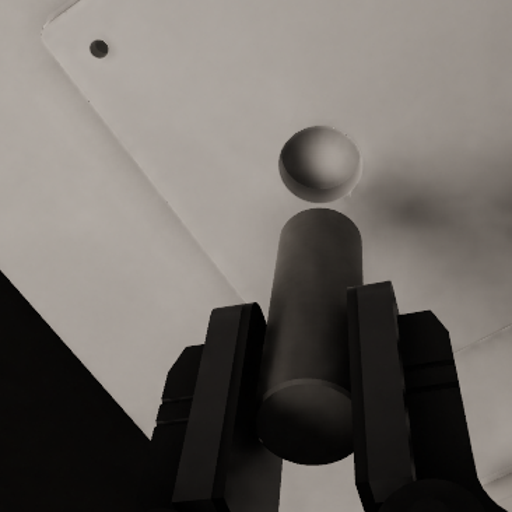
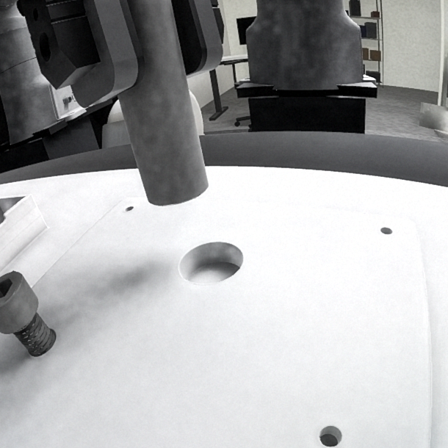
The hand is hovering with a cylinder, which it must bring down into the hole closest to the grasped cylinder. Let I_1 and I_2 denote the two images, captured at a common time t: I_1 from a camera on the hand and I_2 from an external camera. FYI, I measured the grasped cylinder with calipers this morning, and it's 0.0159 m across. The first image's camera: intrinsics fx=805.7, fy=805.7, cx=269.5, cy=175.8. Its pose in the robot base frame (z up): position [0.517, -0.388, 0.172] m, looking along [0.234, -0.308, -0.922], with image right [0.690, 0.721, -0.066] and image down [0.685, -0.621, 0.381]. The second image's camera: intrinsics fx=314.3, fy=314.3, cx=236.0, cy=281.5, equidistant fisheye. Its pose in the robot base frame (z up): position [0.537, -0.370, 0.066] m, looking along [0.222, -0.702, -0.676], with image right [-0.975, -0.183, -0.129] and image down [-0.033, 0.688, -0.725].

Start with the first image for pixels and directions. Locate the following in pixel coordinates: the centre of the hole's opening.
(320, 165)
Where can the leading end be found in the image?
(320, 242)
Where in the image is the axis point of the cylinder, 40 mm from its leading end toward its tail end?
(312, 381)
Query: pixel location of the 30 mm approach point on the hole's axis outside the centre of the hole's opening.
(318, 228)
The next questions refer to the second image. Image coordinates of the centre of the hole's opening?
(210, 261)
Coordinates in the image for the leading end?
(178, 192)
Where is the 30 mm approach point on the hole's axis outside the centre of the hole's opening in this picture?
(185, 153)
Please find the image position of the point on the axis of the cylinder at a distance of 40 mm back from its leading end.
(140, 36)
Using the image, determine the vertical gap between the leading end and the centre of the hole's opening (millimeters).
17.5 mm
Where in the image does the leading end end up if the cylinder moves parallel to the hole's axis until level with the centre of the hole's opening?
(192, 247)
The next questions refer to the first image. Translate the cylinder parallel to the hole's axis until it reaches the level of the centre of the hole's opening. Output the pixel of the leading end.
(321, 205)
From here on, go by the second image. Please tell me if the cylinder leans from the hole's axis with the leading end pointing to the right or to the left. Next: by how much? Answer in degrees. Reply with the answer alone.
0°
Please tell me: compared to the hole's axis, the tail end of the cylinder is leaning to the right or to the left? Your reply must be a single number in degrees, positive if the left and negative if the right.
0
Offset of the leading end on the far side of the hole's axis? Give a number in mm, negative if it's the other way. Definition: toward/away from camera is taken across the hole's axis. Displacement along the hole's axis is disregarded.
8.3
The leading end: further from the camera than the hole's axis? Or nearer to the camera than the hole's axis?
Further
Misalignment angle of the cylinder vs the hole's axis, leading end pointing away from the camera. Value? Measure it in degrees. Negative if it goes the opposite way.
-4
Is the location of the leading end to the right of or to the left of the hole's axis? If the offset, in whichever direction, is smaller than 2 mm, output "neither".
Left
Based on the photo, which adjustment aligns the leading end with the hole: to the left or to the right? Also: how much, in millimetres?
Right, 3.8 mm
